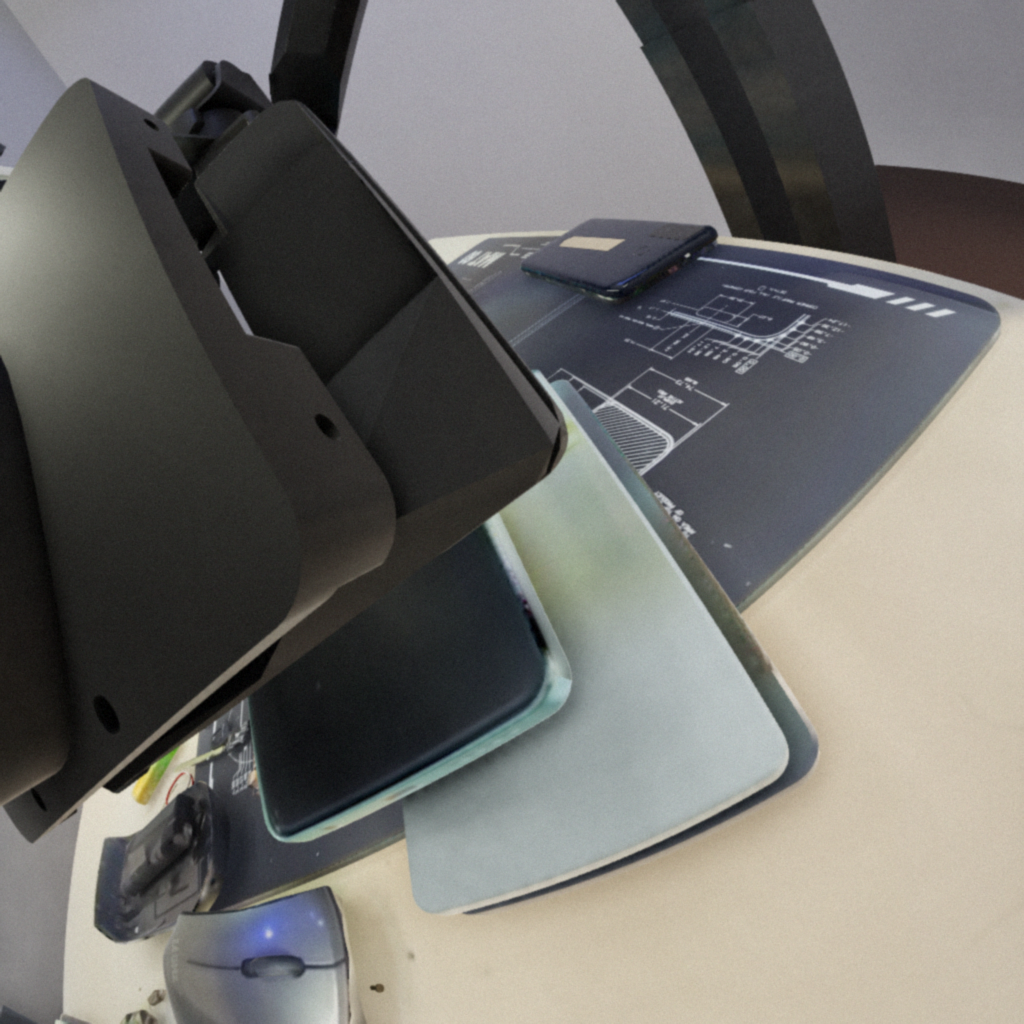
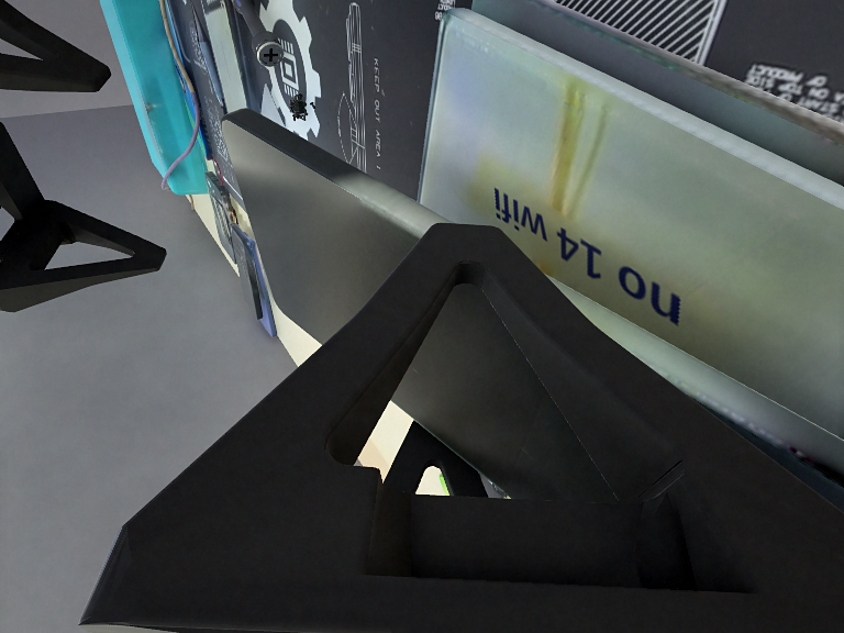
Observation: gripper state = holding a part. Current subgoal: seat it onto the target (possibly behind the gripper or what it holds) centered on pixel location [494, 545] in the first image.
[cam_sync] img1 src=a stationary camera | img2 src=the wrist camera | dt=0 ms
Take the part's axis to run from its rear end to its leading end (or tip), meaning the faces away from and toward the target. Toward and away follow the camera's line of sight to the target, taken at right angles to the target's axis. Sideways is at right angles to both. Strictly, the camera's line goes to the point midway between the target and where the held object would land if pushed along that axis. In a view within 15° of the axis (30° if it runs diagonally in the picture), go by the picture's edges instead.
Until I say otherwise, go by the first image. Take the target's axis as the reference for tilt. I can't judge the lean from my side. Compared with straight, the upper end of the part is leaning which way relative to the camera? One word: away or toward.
toward
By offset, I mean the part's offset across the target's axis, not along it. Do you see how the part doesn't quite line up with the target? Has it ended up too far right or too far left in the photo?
It's ended up too far left.
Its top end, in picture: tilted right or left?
left
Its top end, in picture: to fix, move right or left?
right
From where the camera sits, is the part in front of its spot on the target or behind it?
behind
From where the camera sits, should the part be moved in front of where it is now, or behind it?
in front
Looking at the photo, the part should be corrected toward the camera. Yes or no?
Yes
